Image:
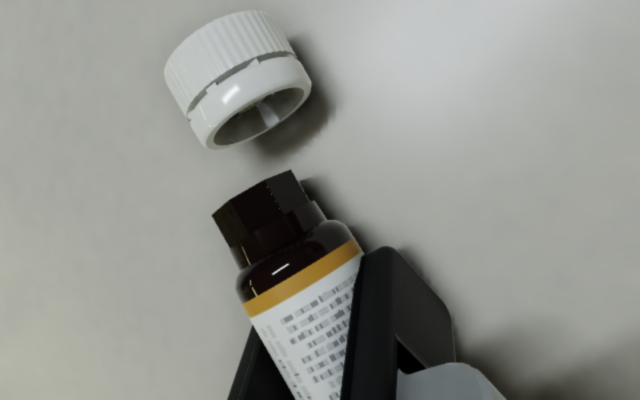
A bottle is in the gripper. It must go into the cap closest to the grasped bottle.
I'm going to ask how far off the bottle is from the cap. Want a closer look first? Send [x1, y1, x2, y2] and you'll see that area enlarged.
[30, 10, 420, 400]
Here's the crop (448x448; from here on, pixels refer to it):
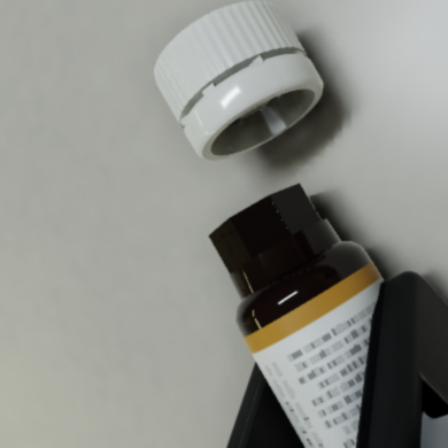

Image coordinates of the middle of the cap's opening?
(263, 123)

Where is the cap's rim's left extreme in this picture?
(211, 153)

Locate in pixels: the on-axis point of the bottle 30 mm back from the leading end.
(350, 370)

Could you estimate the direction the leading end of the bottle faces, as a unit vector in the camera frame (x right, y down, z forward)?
[-0.51, -0.86, 0.07]

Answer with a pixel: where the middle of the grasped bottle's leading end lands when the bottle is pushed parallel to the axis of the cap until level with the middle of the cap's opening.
(225, 156)

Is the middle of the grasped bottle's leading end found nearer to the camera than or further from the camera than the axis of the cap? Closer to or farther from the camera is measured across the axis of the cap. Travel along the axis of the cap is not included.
further

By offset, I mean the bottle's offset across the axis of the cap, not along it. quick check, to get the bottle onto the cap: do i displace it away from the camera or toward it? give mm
toward the camera, 5.6 mm

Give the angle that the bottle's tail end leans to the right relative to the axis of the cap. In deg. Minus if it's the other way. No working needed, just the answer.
0

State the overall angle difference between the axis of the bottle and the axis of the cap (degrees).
1 degree
